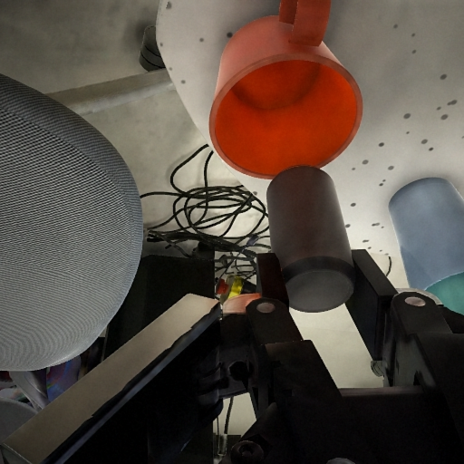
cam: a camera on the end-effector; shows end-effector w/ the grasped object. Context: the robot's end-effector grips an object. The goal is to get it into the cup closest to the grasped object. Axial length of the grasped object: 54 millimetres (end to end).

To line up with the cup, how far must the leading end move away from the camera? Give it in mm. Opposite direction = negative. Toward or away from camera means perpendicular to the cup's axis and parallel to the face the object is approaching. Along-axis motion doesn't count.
-27

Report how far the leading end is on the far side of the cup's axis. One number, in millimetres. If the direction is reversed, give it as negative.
27

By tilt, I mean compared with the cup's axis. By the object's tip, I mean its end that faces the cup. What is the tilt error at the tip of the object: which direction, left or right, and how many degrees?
Right, 2°

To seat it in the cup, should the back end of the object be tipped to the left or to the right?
right

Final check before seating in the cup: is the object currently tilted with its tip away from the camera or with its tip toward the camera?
It is tilted with its tip 7° away from the camera.

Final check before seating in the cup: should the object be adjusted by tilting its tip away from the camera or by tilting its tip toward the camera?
It should be adjusted by tilting its tip 7° toward the camera.
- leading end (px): (299, 187)
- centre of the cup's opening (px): (285, 125)
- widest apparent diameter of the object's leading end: 61 px
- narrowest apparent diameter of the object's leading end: 46 px
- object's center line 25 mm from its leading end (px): (306, 230)
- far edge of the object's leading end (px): (304, 209)
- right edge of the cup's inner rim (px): (357, 106)
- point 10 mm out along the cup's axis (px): (290, 142)
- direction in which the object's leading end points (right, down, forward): [-0.01, -0.71, 0.71]
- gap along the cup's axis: 8 mm
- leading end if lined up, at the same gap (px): (289, 138)
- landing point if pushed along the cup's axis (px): (296, 174)
